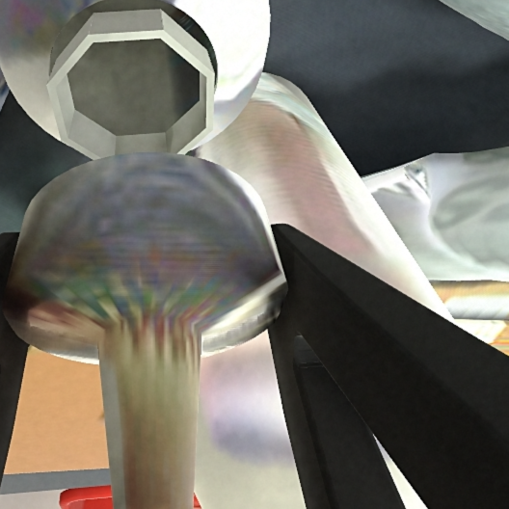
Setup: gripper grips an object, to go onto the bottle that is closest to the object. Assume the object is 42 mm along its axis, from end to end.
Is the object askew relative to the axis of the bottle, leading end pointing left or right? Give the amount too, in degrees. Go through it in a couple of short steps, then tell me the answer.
Leading end at (147, 233)
30 mm back along its center line: (153, 484)
If it were straight, that would be at (151, 478)
The difference has a component of 2.0 px right
At about 10.17 px/mm, that's 2.0 / 10.17 = 0.2 mm
Its rear end leans asin(0.2 / 30) = 0° that way
Answer: 0 degrees
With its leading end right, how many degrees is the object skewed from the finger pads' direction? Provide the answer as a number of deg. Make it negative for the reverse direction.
-1
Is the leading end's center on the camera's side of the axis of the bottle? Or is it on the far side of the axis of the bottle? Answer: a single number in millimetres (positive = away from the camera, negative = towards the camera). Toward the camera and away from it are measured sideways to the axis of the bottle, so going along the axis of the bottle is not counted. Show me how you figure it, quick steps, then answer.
Leading end at (147, 233), bottle at (134, 108)
Gap along the axis ≈ 20.9 mm
Pushed straight on, it lands at (146, 151)
Its miss has a component of 42.2 px away from the camera
Scale that way ≈ 4.26 px/mm
Offset = 42.2 / 4.26 = 9.9 mm
Answer: +9.9
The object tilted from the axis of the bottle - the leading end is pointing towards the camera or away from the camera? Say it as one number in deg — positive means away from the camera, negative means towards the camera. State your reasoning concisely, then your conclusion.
If it were straight, the object would be seen about 50° from end-on
It's seen about 55° from end-on
Its rear end leans 55 - 50 = 5° away from the camera, so its leading end points towards the camera
Answer: -5
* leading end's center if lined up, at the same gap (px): (132, 187)
